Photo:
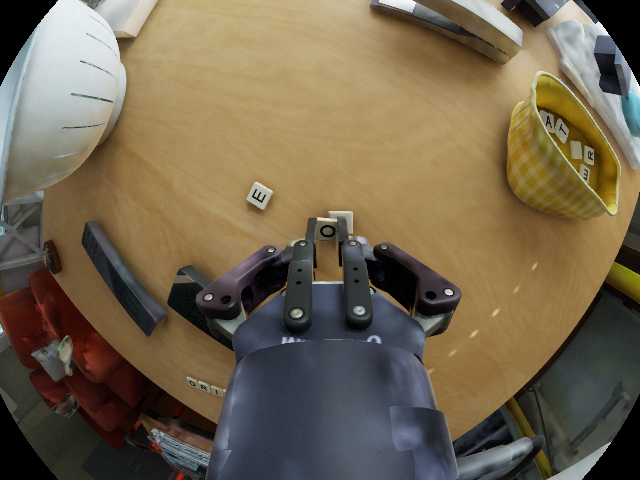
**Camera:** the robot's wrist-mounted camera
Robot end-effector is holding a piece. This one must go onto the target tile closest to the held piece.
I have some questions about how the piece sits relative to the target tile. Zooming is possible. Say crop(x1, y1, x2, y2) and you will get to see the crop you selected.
crop(280, 210, 380, 310)
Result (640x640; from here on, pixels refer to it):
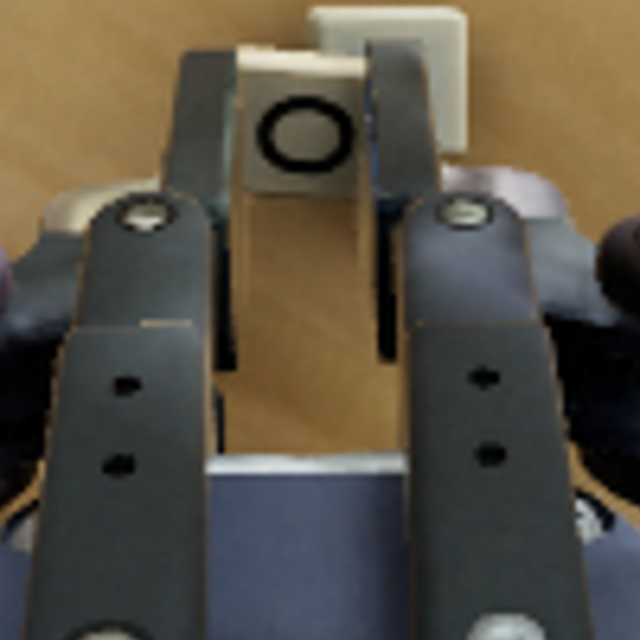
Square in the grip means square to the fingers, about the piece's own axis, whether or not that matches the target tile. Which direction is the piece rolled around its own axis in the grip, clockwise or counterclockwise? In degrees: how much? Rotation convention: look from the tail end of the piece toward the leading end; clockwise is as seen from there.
7 degrees clockwise
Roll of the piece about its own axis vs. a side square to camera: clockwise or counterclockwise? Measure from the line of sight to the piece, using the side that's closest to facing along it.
clockwise
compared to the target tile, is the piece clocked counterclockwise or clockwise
clockwise
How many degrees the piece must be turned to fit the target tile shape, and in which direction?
8° counterclockwise
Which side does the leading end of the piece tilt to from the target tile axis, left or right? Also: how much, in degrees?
Can't tell exactly from this view: probably between 39 degrees left and 7 degrees right. I'd look again from closer, or from another side.
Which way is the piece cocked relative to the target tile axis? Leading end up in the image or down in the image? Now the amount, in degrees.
Can't tell exactly from this view: probably between 42 degrees up and 5 degrees down. I'd look again from closer, or from another side.
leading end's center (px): (305, 119)
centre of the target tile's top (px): (391, 86)
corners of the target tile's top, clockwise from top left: (315, 12), (466, 12), (466, 159), (318, 159)
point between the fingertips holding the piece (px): (305, 119)
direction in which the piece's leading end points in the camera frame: [0.02, -0.53, 0.85]
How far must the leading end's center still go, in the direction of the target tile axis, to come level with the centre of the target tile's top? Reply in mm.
Can't tell exactly when looking along the axis: roughly 0 to 19 mm. A look from the side would help.
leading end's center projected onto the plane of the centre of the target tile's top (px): (310, 105)
